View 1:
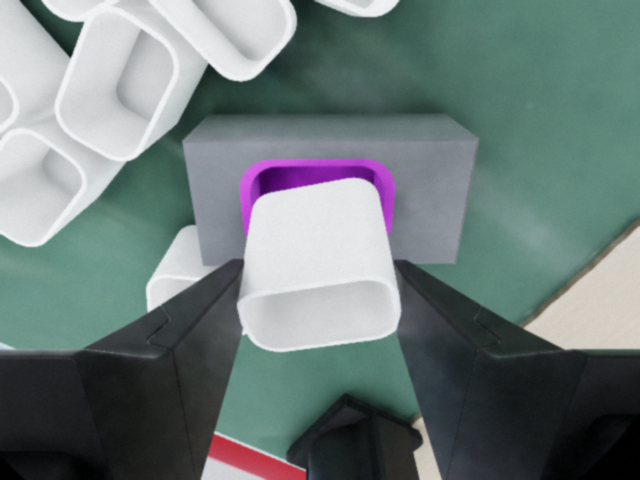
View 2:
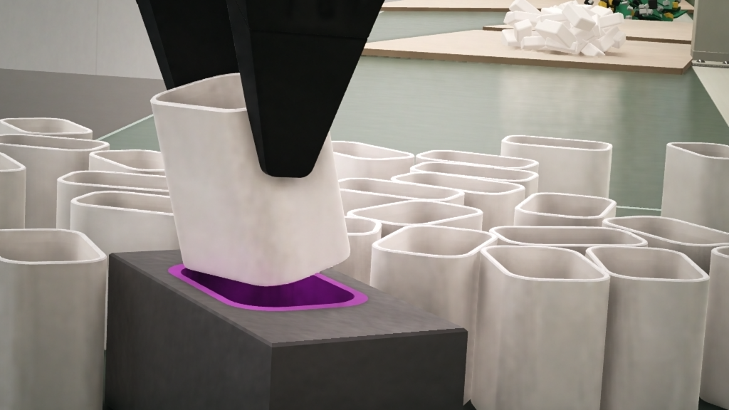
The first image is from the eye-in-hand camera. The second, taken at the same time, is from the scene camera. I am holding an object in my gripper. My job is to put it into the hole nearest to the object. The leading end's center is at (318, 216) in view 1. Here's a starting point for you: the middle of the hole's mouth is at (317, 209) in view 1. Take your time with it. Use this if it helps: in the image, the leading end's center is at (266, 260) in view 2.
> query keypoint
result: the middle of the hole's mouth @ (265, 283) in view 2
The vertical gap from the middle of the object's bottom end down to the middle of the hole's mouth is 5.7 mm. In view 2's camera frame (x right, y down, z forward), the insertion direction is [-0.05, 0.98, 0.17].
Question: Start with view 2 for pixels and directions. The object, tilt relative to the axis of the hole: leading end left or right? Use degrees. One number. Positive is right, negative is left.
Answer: 13

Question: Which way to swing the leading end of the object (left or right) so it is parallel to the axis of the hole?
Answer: left

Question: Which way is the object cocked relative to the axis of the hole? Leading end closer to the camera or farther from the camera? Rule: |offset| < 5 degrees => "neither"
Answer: farther

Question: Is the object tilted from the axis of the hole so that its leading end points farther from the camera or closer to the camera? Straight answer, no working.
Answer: farther

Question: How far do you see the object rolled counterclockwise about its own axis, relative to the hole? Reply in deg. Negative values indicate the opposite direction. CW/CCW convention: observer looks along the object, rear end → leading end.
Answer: 12

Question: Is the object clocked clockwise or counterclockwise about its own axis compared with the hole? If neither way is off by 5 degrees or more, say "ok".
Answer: counterclockwise

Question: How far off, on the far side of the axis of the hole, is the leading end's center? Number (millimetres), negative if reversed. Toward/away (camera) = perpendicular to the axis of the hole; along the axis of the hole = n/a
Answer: -0.1

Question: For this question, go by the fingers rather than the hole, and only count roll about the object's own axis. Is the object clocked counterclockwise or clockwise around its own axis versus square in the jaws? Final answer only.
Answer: counterclockwise
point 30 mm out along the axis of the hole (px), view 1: (319, 252)
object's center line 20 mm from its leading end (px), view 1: (318, 258)
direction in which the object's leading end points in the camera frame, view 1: [-0.02, -0.68, 0.73]
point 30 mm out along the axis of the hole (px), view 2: (271, 159)
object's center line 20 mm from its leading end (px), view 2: (251, 180)
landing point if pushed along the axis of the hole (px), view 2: (265, 283)
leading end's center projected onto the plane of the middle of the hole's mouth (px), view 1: (317, 209)
